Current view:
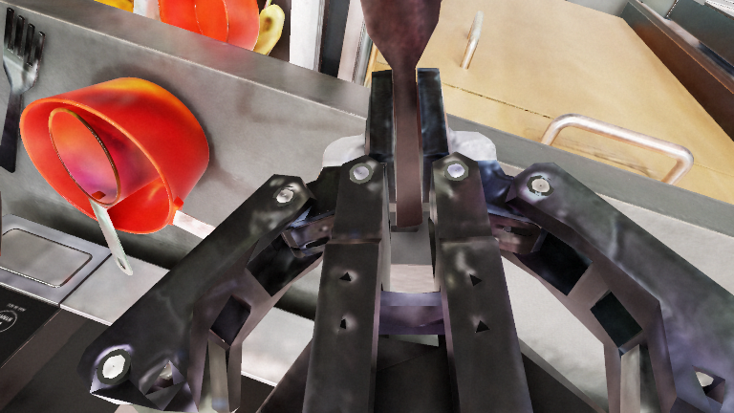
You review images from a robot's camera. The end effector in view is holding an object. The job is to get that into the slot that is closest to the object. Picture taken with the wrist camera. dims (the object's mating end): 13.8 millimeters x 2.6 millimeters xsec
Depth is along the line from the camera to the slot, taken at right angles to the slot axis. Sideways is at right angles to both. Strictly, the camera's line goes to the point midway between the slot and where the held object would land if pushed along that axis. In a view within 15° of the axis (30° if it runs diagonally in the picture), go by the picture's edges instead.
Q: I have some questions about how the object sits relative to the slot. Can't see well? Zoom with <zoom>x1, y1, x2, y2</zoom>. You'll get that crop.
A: <zoom>350, 160, 450, 260</zoom>
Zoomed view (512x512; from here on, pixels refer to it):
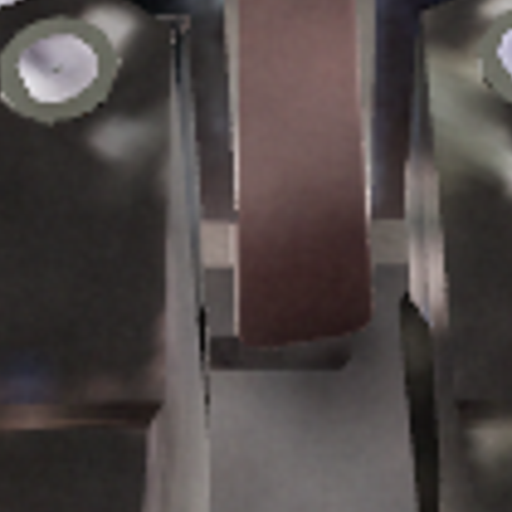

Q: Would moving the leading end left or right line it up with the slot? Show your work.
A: Leading end at (304, 334), slot at (277, 351)
Gap along the axis ≈ 2.6 mm
Pushed straight in, it lands at (310, 346)
Its miss has a component of 32.0 px right
Scale that way ≈ 9.84 px/mm
Offset = 32.0 / 9.84 = 3.3 mm
Answer: Left

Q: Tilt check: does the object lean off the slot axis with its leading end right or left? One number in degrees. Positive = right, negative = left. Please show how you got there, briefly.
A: Leading end at (304, 334)
50 mm back along its center line: (292, 27)
If it were straight, that would be at (169, 51)
The difference has a component of 121.2 px right
At about 12.52 px/mm, that's 121.2 / 12.52 = 9.7 mm
Its tail end leans asin(9.7 / 50) = 11° that way, so its leading end points left
Answer: -11

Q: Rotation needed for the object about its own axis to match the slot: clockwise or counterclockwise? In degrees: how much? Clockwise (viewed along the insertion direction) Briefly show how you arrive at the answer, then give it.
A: Across its leading end, its midline runs from (241, 344) to (367, 324)
Matched to the slot, that would run from (241, 328) to (368, 340)
So it's rolled about 16° counterclockwise
Answer: Clockwise, 16 degrees
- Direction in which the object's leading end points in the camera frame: [0.11, 0.53, 0.84]
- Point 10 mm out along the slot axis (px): (254, 306)
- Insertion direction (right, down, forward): [0.31, 0.49, 0.81]
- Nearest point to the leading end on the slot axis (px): (271, 340)
